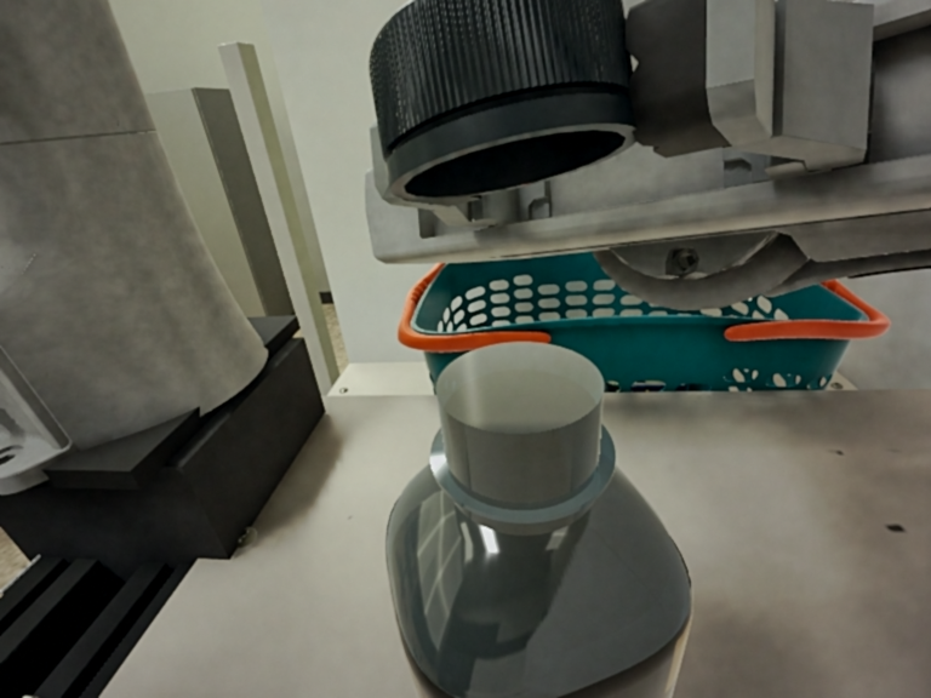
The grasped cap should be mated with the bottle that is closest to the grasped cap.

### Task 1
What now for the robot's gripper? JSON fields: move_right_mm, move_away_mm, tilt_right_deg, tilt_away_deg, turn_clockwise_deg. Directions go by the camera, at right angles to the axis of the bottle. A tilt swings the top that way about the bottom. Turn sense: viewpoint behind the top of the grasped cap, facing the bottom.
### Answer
{"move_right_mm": -0.4, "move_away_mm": -1.8, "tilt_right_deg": 7, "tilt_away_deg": -17, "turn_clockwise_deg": 0}
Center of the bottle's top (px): x=517, y=380
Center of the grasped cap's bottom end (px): x=511, y=170
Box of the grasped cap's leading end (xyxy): [391, 125, 640, 200]
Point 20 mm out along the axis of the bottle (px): x=513, y=284
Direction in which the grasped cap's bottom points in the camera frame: [0.19, 0.97, 0.17]
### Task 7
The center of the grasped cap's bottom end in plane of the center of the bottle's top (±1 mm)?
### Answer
No
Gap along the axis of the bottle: 38.6 mm
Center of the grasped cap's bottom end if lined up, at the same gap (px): x=508, y=172
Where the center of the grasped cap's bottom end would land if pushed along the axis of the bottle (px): x=519, y=375
